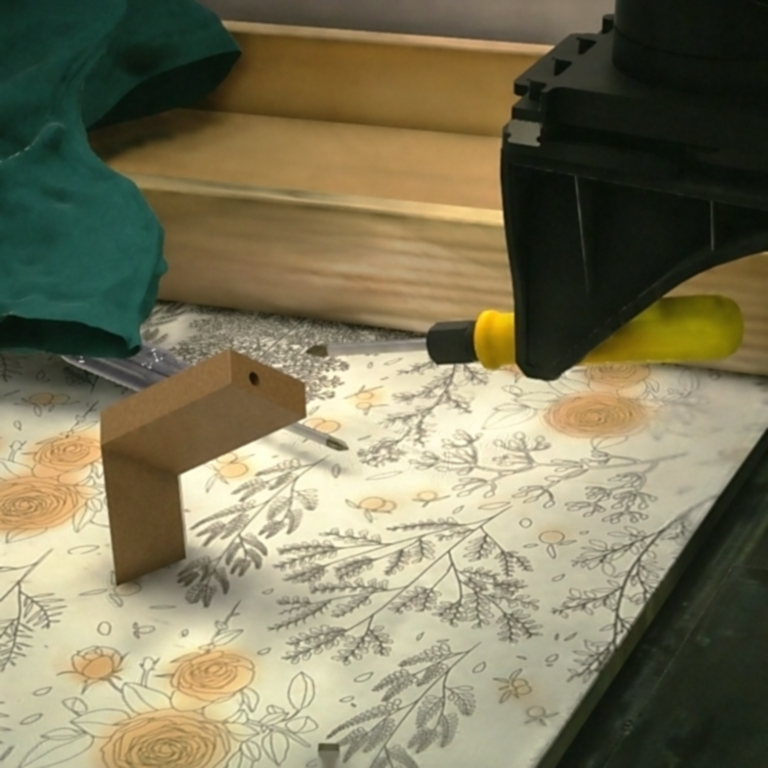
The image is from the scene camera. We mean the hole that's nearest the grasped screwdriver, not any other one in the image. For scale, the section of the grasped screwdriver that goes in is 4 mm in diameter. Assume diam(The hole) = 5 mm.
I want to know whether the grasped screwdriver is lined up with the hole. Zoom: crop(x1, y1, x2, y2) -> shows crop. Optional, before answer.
crop(230, 220, 440, 430)
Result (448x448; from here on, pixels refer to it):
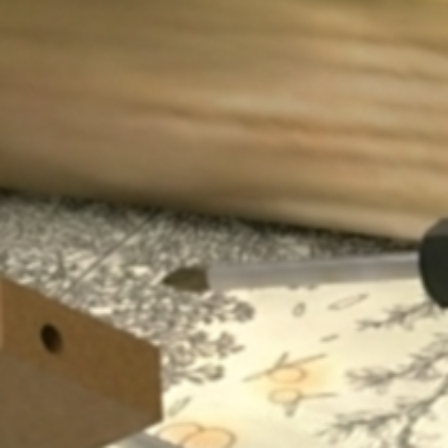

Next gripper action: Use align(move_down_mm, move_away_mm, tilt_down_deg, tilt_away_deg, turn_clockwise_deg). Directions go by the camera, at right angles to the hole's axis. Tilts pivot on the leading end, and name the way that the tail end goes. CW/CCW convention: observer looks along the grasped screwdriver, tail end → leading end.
align(0.8, -2.5, -19, -4, 0)

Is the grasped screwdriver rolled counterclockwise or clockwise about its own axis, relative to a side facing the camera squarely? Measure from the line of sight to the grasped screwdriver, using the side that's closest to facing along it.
Clockwise

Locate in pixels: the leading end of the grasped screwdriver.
[162, 280]

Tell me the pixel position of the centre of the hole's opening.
[51, 339]

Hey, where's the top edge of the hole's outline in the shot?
[44, 324]

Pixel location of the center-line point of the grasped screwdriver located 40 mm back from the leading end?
[401, 266]

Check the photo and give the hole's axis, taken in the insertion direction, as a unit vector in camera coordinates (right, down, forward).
[-0.75, 0.34, 0.57]

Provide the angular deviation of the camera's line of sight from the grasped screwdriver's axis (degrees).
60°

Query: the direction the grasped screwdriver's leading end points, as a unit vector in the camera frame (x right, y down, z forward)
[-0.88, 0.04, 0.47]

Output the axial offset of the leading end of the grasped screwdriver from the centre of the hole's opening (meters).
0.0216 m

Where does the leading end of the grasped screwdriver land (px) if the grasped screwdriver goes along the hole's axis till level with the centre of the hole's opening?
[58, 330]

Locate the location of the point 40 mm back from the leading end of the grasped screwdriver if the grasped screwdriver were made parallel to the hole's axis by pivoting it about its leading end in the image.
[365, 184]
